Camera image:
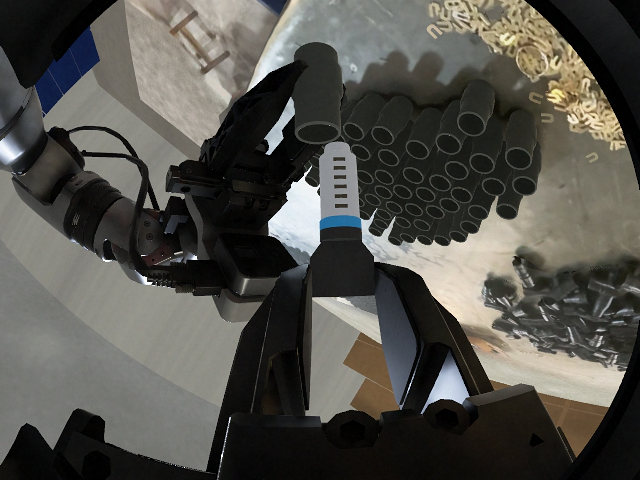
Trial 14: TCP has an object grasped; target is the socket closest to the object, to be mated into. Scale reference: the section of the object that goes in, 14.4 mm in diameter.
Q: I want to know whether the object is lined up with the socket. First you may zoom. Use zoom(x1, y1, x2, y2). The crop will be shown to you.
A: zoom(240, 60, 470, 290)
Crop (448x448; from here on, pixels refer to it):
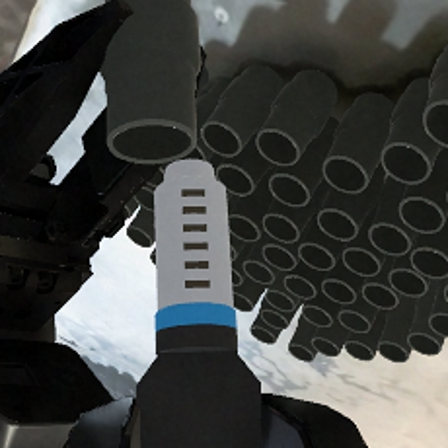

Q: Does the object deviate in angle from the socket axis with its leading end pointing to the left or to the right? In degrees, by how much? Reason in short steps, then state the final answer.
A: Leading end at (189, 170)
50 mm back along its center line: (199, 417)
If it were straight, that would be at (200, 417)
The difference has a component of 1.6 px to the left
At about 5.37 px/mm, that's 1.6 / 5.37 = 0.3 mm
Its back end leans asin(0.3 / 50) = 0° that way
So: 0°

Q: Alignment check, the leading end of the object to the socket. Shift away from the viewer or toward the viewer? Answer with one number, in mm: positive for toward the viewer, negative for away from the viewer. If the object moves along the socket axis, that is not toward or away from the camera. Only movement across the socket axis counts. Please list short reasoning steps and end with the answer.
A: Leading end at (189, 170), socket at (151, 145)
Gap along the axis ≈ 12.4 mm
Pushed straight in, it lands at (186, 120)
Its miss has a component of 23.6 px toward the viewer
Scale that way ≈ 2.22 px/mm
Offset = 23.6 / 2.22 = 10.6 mm
So: -10.6
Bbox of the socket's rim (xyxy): [112, 124, 191, 162]
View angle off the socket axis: 61°
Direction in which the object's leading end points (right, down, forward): [-0.02, -0.99, 0.16]
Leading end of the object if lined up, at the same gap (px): (153, 192)
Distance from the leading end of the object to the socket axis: 13.2 mm
